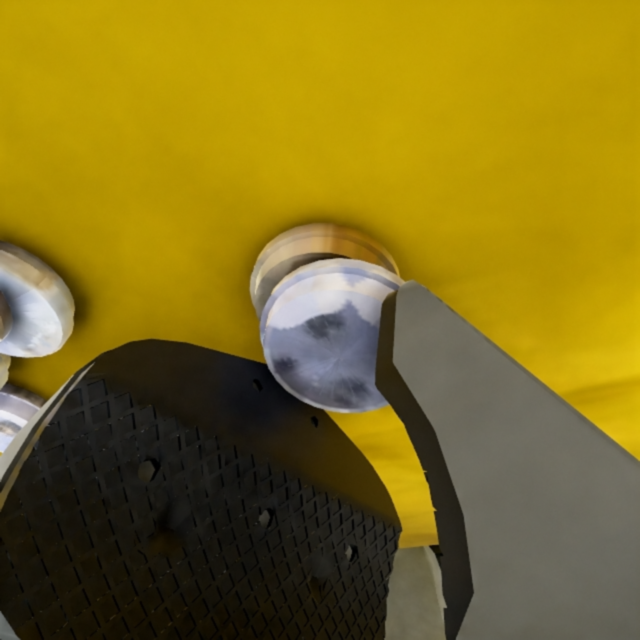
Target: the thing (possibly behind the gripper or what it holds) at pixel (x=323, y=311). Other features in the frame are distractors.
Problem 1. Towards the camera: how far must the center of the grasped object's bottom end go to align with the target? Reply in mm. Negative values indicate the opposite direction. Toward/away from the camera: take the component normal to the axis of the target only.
0
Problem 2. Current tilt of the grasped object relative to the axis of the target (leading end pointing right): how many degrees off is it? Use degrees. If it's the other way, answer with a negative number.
5
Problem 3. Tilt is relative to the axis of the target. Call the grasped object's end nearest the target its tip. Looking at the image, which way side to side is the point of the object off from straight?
Right
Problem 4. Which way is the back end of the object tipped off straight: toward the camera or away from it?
The back end is tipped toward the camera.
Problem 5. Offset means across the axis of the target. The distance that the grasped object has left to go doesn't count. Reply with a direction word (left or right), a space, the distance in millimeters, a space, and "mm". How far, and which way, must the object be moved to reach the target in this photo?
left 4 mm
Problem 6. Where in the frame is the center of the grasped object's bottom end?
(345, 331)
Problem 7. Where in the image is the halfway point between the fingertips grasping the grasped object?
(351, 332)
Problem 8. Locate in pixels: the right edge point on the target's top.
(393, 317)
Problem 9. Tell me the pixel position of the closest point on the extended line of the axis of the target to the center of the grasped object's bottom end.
(321, 330)
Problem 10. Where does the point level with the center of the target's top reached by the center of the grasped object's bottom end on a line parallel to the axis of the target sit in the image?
(346, 311)
